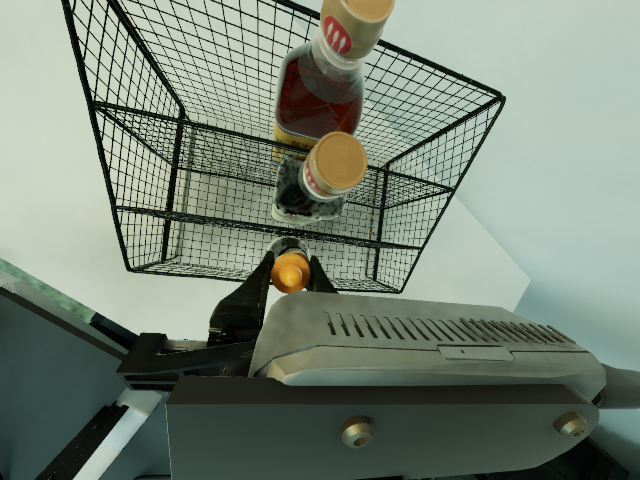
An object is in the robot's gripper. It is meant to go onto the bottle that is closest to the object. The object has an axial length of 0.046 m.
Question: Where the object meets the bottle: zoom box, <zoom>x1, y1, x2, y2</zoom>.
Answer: <zoom>240, 220, 340, 320</zoom>
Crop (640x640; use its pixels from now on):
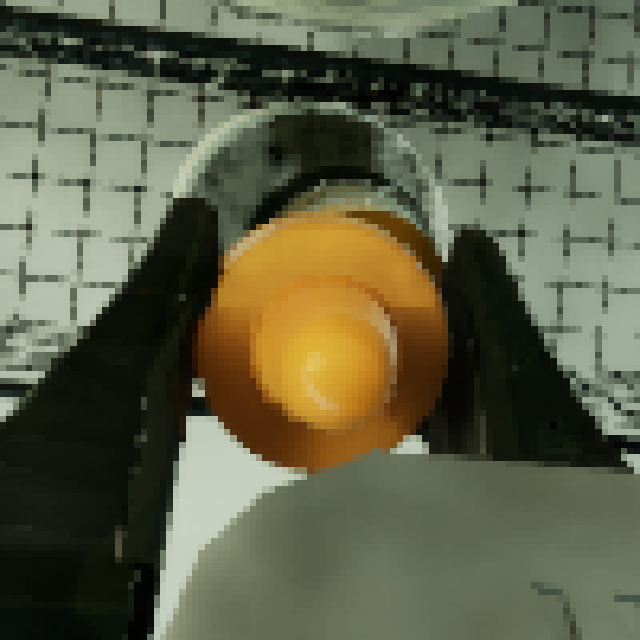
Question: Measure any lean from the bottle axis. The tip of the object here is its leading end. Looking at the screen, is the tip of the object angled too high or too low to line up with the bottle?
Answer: Too low
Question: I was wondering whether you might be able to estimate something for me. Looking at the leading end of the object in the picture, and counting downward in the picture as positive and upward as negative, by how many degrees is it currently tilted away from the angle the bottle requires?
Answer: +4°
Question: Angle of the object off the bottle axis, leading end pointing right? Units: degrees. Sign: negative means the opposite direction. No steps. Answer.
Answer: 3
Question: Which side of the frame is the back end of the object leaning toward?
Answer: Left
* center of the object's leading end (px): [317, 332]
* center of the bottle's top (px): [364, 292]
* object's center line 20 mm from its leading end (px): [327, 350]
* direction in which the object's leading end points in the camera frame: [-0.20, 0.05, 0.98]
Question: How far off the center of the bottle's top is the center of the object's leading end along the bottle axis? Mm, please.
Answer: Can't tell exactly when looking along the axis: roughly 14 to 35 mm. A side view would help.
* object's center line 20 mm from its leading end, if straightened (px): [337, 361]
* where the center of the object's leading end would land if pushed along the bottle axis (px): [299, 303]
